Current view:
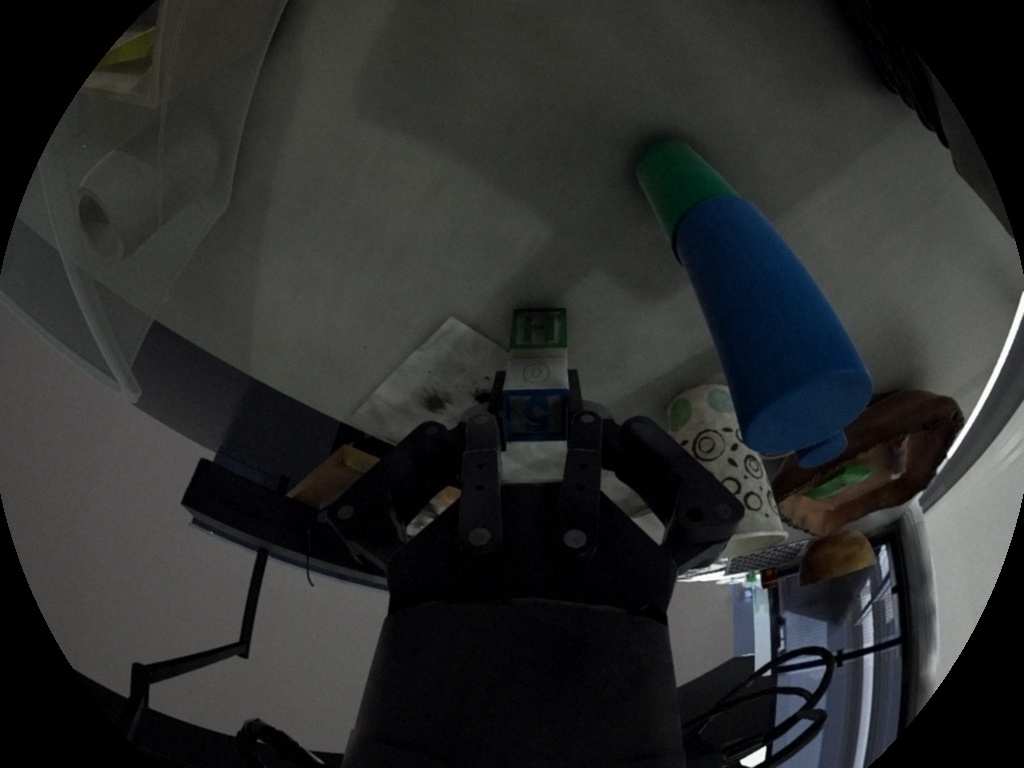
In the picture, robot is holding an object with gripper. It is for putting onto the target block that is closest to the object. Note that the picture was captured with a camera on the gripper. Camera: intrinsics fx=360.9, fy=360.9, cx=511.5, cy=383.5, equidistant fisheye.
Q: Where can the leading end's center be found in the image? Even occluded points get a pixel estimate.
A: [538, 383]
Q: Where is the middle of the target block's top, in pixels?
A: [539, 367]
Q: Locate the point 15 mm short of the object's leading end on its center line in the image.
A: [537, 399]
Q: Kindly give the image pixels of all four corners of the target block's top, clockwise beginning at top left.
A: [508, 349], [567, 348], [567, 384], [515, 384]
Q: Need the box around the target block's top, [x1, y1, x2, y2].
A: [508, 348, 567, 384]
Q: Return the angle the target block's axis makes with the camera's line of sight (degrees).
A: 51.1
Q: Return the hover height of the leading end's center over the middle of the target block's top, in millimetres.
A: 8.0
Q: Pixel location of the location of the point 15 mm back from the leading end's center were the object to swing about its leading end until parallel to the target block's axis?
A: [536, 407]
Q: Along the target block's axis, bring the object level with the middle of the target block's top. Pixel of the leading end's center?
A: [538, 371]
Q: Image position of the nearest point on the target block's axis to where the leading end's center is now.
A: [539, 379]
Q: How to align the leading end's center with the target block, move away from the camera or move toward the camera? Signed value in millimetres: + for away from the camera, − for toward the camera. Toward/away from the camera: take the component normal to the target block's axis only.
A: -3.4
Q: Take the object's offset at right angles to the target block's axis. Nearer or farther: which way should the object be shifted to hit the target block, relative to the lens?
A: Nearer
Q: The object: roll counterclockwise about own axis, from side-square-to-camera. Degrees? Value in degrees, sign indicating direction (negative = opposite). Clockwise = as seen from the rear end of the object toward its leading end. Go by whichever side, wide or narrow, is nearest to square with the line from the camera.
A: 3.7
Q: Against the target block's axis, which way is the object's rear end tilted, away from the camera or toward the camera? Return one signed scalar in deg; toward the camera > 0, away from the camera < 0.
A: 21.9
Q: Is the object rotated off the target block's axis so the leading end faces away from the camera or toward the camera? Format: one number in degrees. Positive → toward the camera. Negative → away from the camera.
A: -21.9
